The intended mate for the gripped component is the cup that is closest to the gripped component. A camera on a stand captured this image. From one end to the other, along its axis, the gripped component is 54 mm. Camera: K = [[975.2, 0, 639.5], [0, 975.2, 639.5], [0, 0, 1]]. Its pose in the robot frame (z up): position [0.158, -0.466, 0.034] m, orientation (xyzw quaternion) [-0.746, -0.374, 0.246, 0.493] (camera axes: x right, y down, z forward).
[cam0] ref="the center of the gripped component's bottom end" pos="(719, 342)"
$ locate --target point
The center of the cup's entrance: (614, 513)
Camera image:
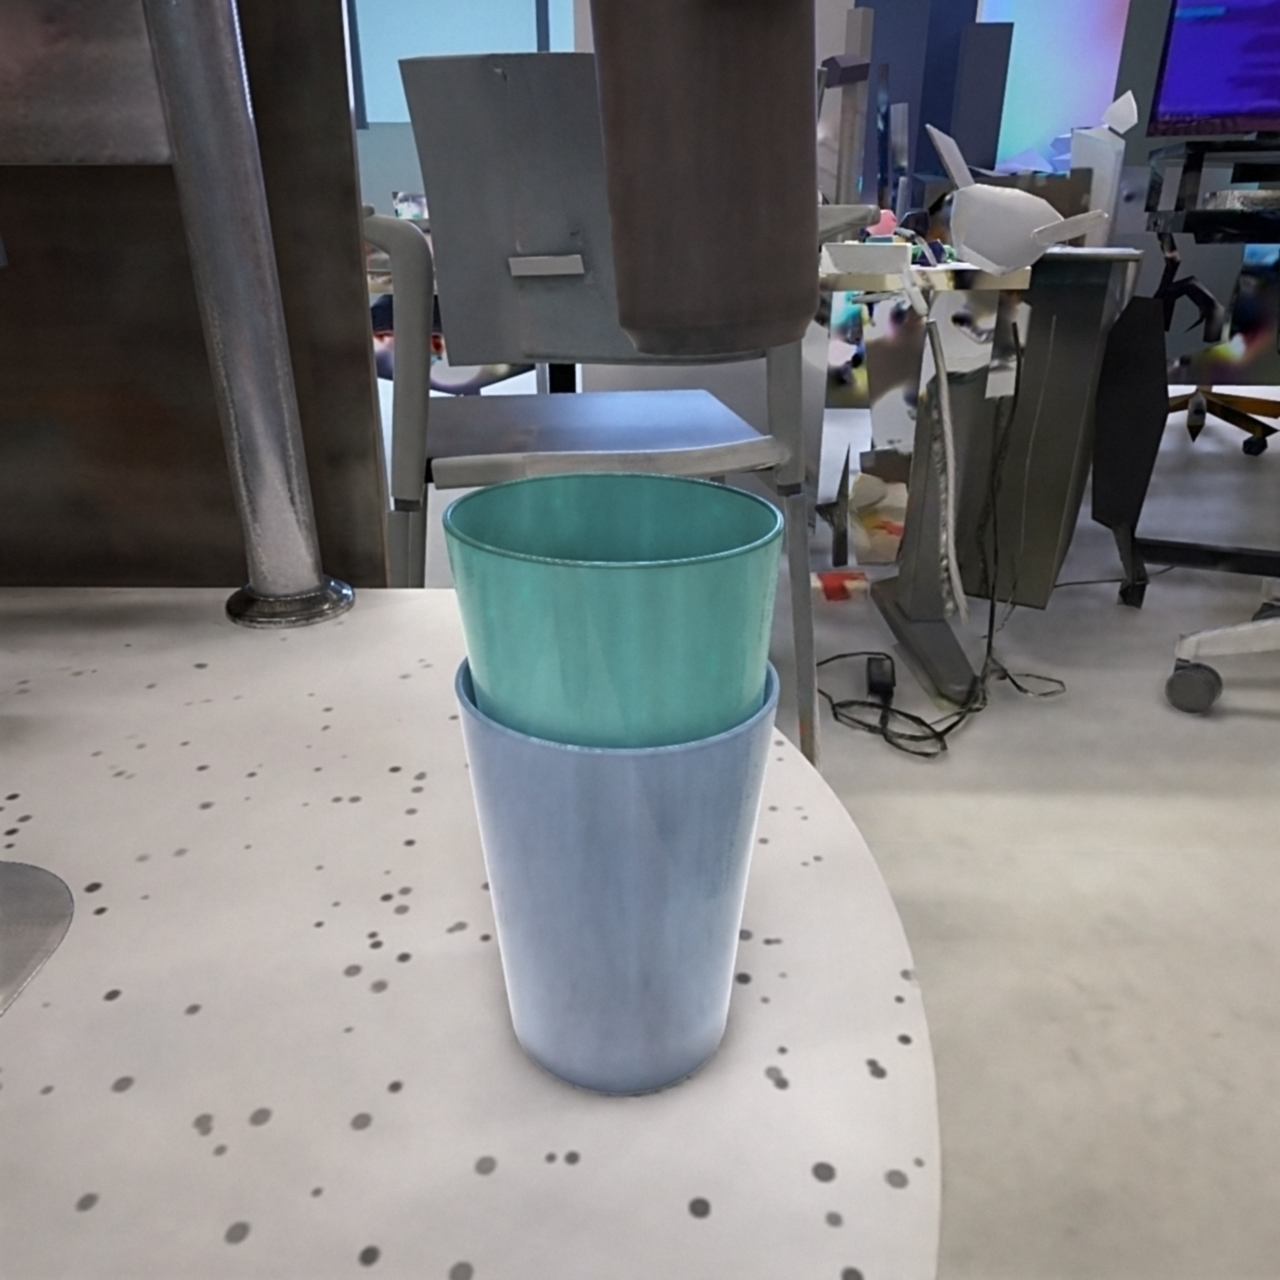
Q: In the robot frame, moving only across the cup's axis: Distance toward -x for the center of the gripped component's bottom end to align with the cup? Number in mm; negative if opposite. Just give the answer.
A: 1
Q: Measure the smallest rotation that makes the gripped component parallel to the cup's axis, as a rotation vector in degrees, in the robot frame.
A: [-4, 3, 0]
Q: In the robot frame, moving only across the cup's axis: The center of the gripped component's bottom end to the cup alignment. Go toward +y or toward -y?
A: -y
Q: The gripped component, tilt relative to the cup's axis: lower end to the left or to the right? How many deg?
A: 5° right
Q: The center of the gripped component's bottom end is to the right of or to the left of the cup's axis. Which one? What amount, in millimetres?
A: 14 mm right
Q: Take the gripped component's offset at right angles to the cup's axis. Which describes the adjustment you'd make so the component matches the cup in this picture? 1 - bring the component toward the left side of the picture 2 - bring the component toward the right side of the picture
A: 1
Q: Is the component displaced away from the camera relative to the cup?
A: Yes
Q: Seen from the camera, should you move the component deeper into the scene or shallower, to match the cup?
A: Shallower
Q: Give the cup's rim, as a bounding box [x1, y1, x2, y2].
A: [452, 475, 774, 566]
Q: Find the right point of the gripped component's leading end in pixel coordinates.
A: (808, 334)
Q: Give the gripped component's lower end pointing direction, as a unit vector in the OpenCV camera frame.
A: [0.09, 0.91, 0.40]
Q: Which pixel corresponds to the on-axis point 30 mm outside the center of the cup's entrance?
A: (612, 287)
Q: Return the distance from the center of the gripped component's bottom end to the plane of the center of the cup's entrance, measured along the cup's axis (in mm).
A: 22
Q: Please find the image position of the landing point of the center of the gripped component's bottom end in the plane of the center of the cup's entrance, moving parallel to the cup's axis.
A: (714, 496)
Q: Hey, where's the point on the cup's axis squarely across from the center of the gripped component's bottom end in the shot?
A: (613, 350)
